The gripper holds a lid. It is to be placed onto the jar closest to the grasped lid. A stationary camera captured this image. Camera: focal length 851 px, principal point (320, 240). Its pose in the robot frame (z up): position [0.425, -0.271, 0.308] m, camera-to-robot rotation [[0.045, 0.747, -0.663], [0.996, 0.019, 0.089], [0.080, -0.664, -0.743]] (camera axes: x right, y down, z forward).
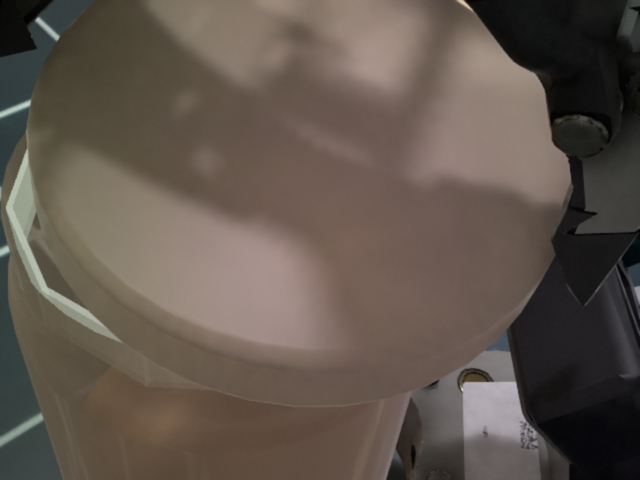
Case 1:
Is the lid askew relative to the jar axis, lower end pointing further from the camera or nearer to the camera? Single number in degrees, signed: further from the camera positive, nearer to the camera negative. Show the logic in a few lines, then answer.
If it were straight, the lid would be seen about 46° from end-on
It's seen about 39° from end-on
Its top leans 46 - 39 = 7° nearer to the camera, so its lower end points further from the camera
Answer: 7
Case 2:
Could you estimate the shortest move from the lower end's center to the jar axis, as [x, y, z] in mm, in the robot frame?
[-13.0, -15.0, 0.0]
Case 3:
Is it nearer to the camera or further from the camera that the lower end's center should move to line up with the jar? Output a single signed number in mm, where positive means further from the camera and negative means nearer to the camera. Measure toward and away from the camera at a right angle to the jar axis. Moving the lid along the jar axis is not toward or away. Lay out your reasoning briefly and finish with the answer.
Lower end at (299, 173), jar at (229, 182)
Gap along the axis ≈ 15.9 mm
Pushed straight on, it lands at (295, 224)
Its miss has a component of 39.4 px nearer to the camera
Scale that way ≈ 3.14 px/mm
Offset = 39.4 / 3.14 = 12.5 mm
Answer: 12.5
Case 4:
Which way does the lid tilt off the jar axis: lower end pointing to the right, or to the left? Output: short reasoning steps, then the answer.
Lower end at (299, 173)
10 mm back along its center line: (306, 142)
If it were straight, that would be at (303, 137)
The difference has a component of 3.4 px to the right
At about 4.96 px/mm, that's 3.4 / 4.96 = 0.7 mm
Its top leans asin(0.7 / 10) = 4° that way, so its lower end points to the left
Answer: left
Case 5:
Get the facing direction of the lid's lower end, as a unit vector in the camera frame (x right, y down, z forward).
[-0.15, 0.55, 0.82]
